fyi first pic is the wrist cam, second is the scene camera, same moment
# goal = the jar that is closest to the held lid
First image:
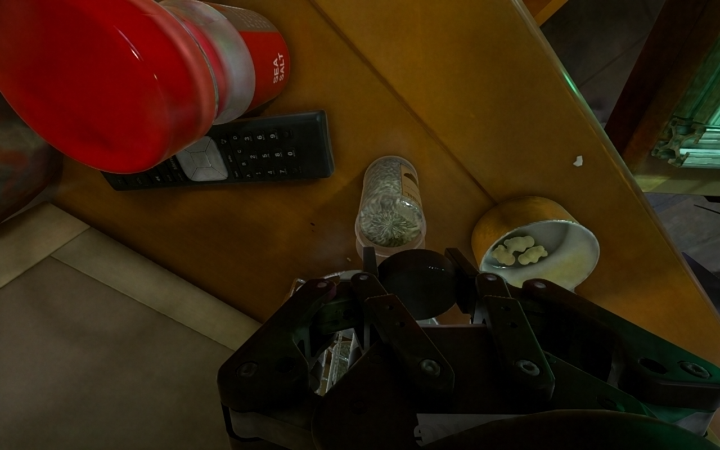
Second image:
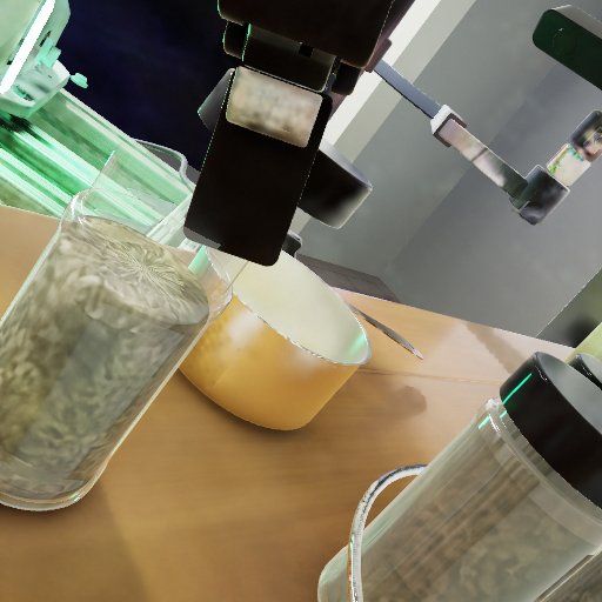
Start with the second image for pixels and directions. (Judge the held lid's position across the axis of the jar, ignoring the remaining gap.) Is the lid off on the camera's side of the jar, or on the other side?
the other side

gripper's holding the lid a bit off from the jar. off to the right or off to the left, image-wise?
to the right

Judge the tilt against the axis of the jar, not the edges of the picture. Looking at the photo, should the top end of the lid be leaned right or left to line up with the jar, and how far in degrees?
Left, 3.2°

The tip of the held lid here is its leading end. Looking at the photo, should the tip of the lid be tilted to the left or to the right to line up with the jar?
To the right.

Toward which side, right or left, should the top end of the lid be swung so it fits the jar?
left

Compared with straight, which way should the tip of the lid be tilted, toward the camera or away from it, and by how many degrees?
Away from the camera, 4.7°
